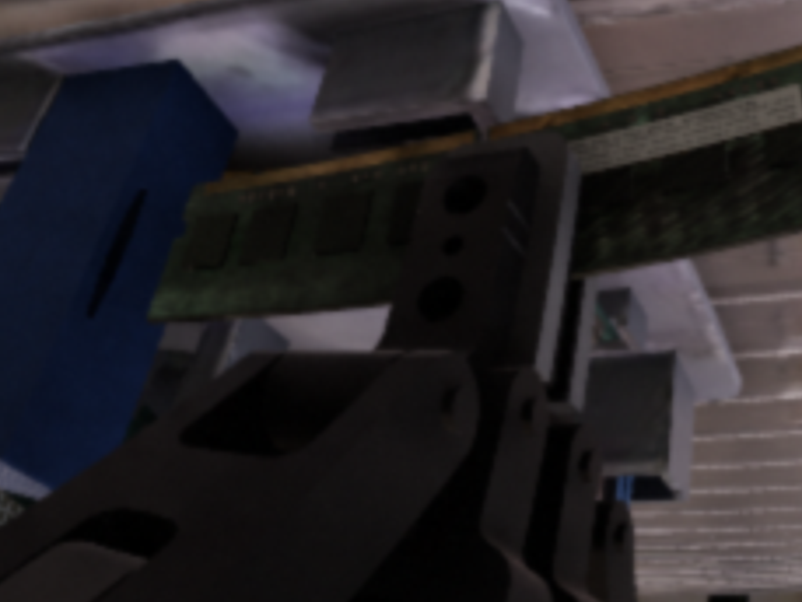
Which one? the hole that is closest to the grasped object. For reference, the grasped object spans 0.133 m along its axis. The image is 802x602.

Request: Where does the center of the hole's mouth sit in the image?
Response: (117, 249)
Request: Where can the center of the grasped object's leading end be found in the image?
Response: (172, 251)
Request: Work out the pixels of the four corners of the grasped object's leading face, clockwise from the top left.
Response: (193, 184), (197, 189), (151, 324), (145, 319)
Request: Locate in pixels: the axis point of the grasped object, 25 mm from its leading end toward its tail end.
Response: (282, 238)
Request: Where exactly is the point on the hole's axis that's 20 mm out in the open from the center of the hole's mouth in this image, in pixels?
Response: (198, 249)
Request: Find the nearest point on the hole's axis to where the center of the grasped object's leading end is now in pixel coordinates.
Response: (173, 249)
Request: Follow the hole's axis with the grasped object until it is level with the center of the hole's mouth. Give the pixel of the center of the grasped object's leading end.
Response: (117, 251)
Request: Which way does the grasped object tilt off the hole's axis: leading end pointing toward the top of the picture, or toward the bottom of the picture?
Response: Down
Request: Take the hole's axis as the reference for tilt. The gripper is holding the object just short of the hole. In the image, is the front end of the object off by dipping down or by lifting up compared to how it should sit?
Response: down
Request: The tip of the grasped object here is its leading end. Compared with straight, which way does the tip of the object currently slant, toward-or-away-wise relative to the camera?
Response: Away from the camera
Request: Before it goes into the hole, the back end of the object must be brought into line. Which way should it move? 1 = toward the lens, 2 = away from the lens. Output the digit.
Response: 2
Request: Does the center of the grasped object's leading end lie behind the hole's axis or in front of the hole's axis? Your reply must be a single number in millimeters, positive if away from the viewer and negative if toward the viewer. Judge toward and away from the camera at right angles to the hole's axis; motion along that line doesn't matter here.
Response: -0.1
